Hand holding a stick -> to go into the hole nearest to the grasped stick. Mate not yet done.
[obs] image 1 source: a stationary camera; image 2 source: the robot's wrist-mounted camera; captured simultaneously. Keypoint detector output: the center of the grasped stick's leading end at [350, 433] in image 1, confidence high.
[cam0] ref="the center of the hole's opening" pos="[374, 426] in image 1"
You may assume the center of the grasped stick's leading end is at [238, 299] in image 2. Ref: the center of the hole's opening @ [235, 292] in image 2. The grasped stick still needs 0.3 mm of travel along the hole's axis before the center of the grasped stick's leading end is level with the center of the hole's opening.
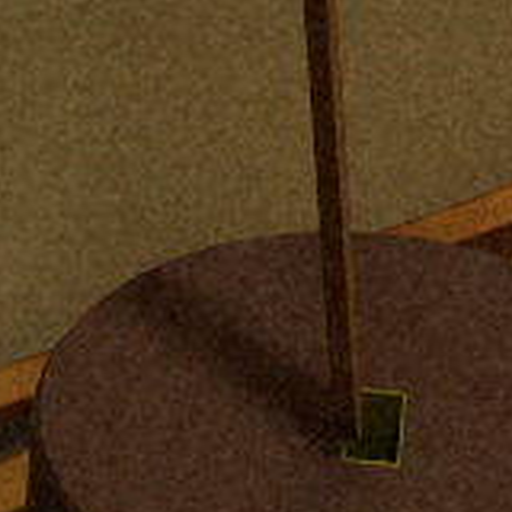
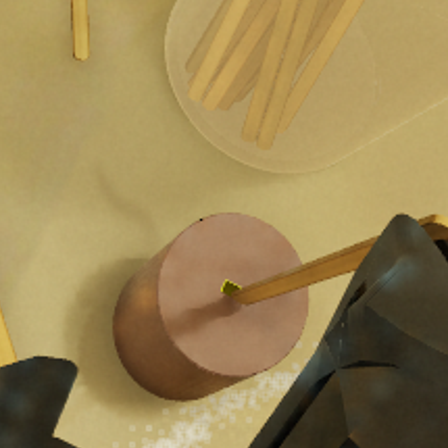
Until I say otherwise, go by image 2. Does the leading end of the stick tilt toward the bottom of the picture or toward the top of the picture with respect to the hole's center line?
up

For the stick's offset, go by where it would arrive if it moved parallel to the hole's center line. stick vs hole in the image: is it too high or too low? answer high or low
low

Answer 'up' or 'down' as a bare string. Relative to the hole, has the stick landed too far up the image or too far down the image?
down

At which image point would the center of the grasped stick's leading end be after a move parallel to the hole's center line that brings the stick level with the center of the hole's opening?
[237, 299]

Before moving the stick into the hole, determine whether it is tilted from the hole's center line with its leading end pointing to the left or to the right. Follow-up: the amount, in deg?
5° right

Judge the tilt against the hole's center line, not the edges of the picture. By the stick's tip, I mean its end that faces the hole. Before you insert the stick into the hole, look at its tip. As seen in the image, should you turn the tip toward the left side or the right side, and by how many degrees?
The left side, 5 degrees

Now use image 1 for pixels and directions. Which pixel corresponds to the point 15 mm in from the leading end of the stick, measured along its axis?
[335, 220]

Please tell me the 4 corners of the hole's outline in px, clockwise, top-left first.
[352, 389], [403, 395], [397, 463], [345, 458]

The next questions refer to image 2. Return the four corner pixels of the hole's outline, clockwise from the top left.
[226, 280], [249, 292], [245, 303], [221, 291]

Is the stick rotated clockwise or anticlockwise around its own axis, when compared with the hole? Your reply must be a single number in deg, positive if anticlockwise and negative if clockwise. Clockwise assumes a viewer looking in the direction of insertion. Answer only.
-1

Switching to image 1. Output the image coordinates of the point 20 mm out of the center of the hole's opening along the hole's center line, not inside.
[404, 151]

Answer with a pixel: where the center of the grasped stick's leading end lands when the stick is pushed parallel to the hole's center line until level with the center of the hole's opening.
[349, 436]

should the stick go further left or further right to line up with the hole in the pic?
further right

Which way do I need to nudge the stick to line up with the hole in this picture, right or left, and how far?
Right, 1 mm
